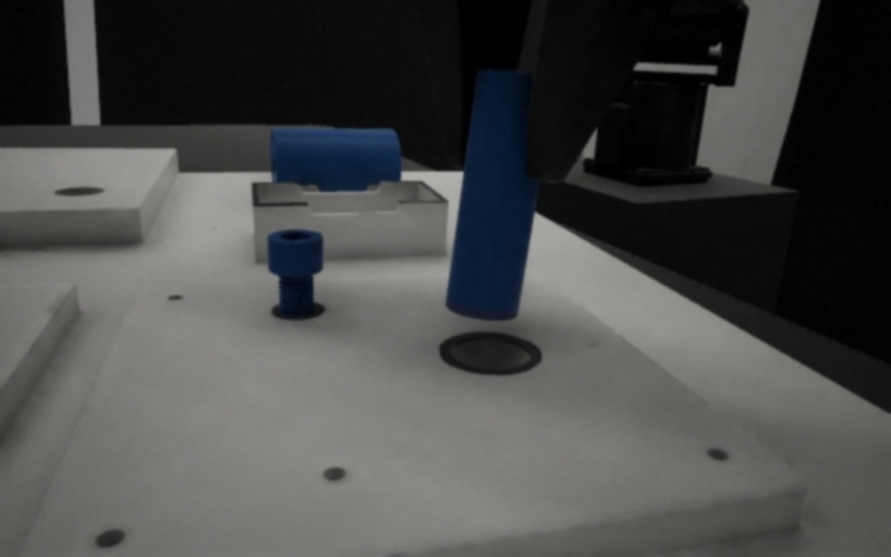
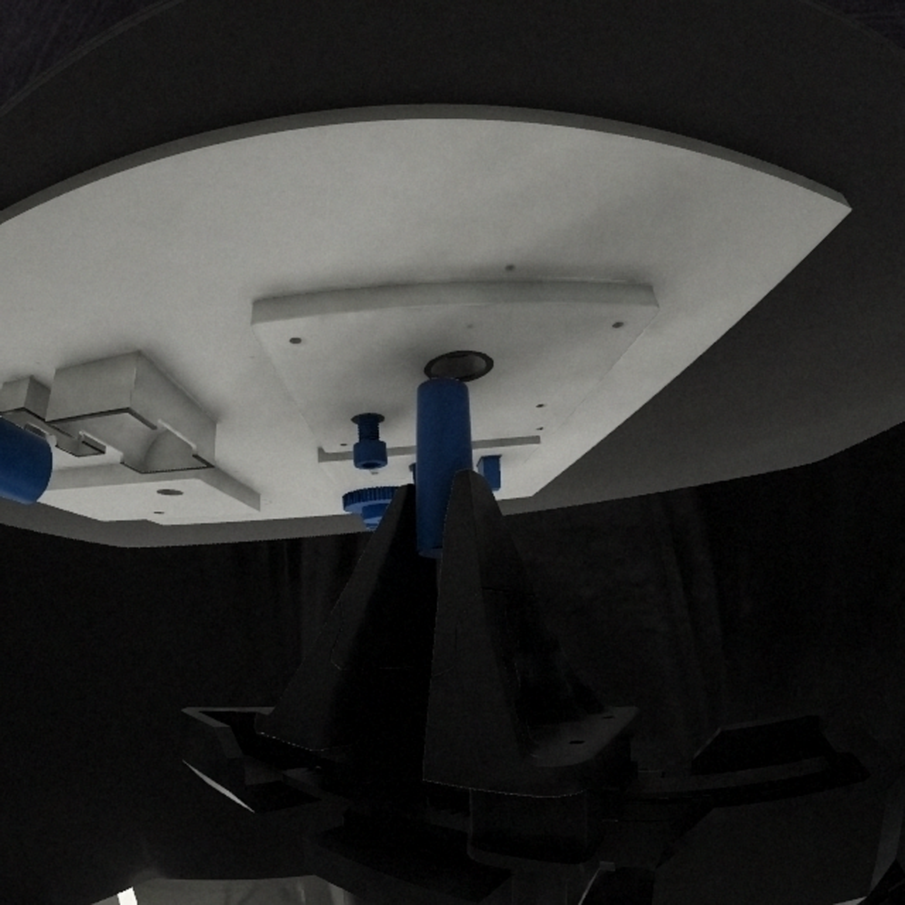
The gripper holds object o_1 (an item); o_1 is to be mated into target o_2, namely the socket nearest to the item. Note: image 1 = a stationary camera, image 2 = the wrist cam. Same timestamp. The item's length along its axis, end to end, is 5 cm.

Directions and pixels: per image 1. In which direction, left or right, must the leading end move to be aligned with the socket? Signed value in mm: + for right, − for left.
2.5

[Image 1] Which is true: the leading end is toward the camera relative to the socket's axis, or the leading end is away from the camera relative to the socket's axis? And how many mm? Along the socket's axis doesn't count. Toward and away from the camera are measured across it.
away, 5.2 mm

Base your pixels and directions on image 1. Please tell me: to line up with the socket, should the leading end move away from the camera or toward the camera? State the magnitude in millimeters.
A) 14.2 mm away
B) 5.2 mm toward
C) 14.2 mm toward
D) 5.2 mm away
B

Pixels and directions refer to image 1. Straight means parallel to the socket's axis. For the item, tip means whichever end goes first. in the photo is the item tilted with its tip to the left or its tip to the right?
left

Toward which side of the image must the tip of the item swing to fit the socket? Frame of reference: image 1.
Right

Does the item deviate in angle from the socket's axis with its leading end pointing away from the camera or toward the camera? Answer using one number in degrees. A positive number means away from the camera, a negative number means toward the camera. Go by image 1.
-8

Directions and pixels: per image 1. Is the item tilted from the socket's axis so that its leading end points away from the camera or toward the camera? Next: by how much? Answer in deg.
toward, 8 deg
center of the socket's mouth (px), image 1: (490, 351)
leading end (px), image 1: (481, 311)
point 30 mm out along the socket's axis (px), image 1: (499, 213)
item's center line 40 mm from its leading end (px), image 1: (508, 124)
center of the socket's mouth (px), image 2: (458, 367)
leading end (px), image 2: (442, 390)
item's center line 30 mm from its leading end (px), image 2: (444, 483)
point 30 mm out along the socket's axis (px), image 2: (470, 460)
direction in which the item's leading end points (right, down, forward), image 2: [-0.02, -0.92, 0.40]
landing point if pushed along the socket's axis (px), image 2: (440, 369)
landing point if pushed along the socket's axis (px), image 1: (479, 341)

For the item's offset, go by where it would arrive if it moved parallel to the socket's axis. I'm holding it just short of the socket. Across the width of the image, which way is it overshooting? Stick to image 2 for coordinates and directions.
To the left.

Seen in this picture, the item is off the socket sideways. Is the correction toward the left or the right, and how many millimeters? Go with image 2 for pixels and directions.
Toward the right, 5.8 mm
